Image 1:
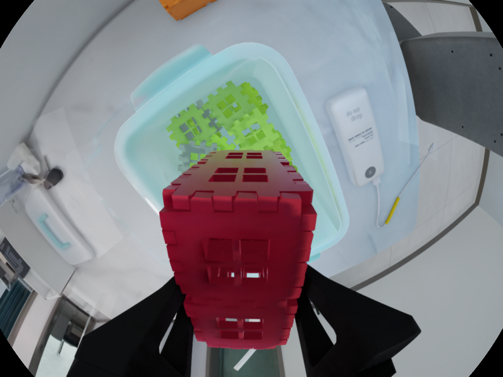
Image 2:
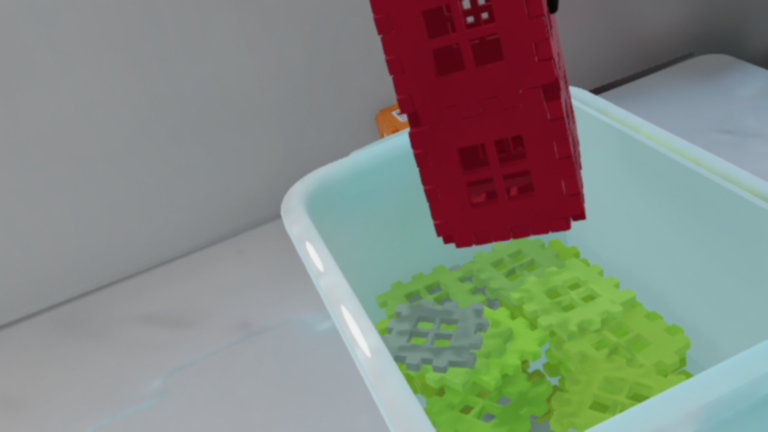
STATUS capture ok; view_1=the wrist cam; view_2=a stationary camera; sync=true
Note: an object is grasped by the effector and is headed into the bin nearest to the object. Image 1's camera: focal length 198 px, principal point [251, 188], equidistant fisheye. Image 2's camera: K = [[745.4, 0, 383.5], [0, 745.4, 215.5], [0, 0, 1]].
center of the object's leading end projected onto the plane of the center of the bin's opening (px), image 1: [245, 198]
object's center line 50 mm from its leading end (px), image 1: [243, 240]
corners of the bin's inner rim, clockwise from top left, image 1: [112, 148], [263, 43], [346, 234], [234, 282]

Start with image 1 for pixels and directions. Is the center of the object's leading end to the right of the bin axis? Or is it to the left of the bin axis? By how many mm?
right, 1.5 mm

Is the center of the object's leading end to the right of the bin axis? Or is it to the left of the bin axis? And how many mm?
right, 1.5 mm
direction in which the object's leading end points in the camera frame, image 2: [0.28, 0.89, 0.36]

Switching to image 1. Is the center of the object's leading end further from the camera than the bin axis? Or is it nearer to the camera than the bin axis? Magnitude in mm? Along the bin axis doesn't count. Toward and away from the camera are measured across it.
nearer, 0.2 mm
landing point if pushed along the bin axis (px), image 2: [523, 218]
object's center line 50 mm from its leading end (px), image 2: [490, 71]
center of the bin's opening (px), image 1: [243, 198]
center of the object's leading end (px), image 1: [246, 207]
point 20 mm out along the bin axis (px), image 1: [244, 210]

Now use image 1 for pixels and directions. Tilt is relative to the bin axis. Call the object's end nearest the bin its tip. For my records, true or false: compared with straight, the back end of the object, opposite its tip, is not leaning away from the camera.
True
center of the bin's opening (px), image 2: [520, 219]
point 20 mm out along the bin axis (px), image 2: [513, 179]
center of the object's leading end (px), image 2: [517, 186]

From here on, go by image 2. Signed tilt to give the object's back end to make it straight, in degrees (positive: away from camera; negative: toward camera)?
-9.7°

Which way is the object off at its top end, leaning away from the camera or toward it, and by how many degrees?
Away from the camera, 9.7°
